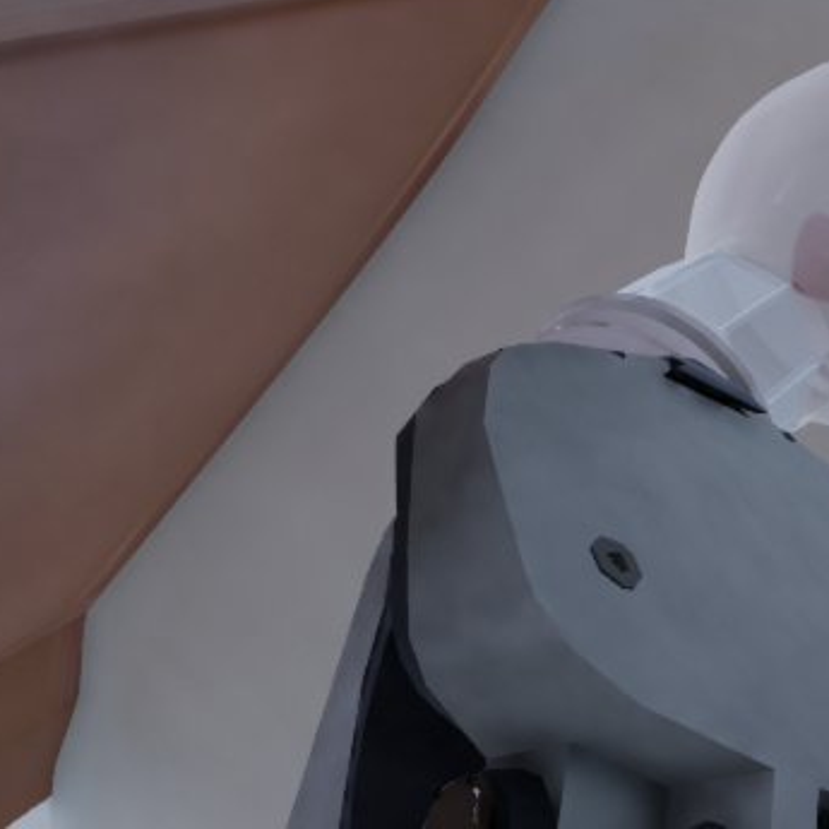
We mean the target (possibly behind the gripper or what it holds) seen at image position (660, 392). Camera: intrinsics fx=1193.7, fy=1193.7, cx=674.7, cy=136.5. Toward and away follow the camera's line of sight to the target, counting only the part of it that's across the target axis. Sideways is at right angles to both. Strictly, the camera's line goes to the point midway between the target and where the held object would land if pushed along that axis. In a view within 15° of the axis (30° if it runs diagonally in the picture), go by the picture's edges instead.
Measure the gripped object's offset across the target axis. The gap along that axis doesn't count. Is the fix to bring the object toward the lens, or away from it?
Toward the lens, 2 mm.
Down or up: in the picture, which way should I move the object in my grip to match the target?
up
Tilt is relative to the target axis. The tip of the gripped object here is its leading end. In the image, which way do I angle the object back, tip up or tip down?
Tip down
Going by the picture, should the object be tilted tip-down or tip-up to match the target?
tip-down
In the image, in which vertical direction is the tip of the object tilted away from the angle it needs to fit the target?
Up
